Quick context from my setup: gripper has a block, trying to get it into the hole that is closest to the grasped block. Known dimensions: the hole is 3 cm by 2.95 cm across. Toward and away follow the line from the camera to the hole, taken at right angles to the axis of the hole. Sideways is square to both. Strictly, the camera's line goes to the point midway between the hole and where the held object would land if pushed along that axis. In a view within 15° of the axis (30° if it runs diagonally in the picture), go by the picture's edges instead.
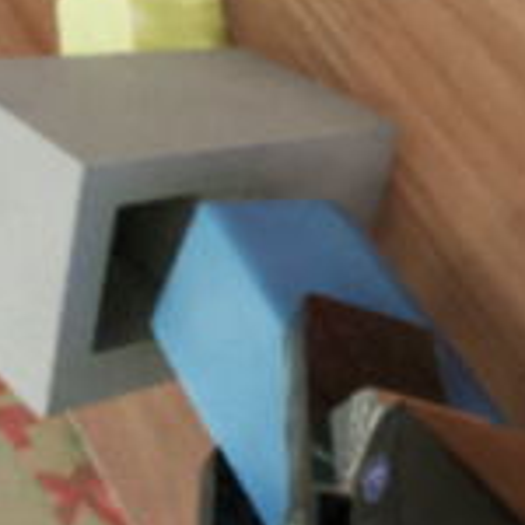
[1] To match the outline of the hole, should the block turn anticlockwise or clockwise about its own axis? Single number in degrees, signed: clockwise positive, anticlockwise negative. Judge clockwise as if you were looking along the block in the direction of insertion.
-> 0
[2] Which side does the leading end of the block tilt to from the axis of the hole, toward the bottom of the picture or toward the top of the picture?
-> Up
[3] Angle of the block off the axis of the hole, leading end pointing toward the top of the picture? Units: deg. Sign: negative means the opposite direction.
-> 18
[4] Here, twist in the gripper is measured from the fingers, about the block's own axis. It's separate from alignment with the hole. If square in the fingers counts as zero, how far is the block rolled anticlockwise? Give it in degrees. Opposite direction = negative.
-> 2
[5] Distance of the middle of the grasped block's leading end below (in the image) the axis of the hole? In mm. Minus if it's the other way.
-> -9
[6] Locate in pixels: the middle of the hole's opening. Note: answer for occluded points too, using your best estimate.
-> (169, 268)
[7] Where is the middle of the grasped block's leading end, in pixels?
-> (242, 259)
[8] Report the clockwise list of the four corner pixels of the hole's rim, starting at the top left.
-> (116, 205), (246, 184), (215, 322), (90, 355)
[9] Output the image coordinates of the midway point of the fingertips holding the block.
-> (311, 395)
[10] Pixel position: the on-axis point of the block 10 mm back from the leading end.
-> (268, 298)
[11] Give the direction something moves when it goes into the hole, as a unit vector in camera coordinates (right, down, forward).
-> [-0.65, -0.38, 0.66]
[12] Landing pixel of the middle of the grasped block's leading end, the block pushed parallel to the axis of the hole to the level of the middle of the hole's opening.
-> (200, 231)
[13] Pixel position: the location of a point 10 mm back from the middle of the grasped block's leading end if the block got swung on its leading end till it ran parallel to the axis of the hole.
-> (282, 285)
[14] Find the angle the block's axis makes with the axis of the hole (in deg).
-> 18
